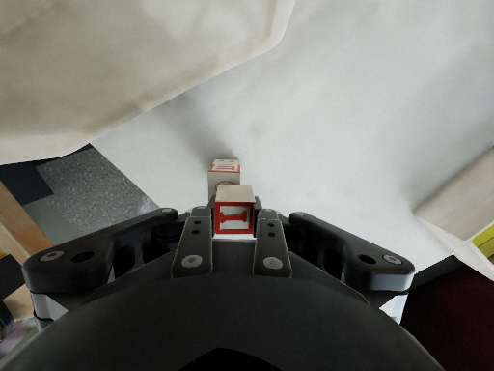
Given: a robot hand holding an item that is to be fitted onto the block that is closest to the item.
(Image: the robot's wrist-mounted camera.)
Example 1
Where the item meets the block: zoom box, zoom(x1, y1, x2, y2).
zoom(180, 150, 280, 250)
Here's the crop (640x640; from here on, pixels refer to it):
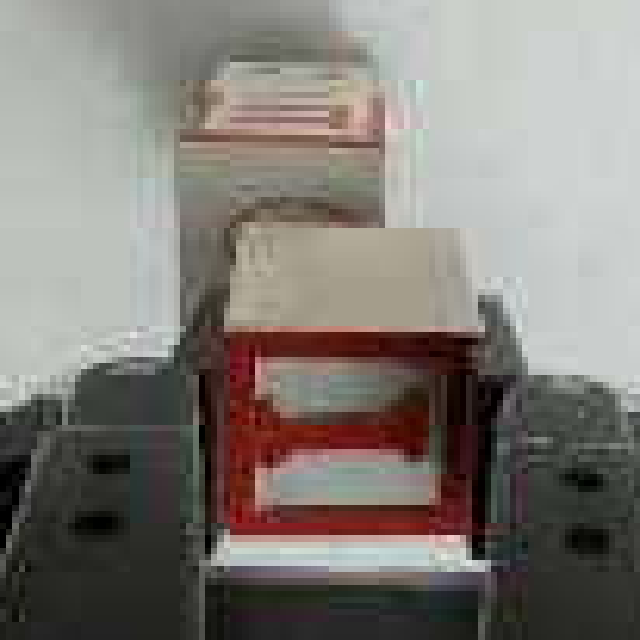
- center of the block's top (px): (280, 238)
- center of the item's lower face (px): (348, 317)
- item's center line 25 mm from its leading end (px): (350, 416)
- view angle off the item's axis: 29.4°
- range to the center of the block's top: 16.3 cm
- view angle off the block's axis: 20.8°
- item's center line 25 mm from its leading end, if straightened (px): (339, 400)
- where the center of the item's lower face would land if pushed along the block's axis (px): (349, 303)
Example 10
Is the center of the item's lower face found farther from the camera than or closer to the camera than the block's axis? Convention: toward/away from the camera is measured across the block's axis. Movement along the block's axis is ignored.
farther
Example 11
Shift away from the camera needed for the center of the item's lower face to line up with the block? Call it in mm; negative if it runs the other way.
-8.1
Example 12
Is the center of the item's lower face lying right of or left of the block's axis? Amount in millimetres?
right, 11.6 mm
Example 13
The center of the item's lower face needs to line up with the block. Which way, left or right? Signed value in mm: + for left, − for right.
11.6
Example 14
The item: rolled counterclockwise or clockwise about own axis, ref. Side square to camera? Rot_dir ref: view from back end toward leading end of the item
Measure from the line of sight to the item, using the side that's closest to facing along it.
clockwise
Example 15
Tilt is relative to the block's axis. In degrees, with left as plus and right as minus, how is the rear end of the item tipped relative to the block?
-4.0°
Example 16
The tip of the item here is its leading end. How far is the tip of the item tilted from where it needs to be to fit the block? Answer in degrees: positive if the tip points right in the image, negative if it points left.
-4.0°
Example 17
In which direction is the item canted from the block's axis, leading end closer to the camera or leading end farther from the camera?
closer
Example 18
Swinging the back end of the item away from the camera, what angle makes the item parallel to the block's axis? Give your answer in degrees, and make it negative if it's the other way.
-4.8
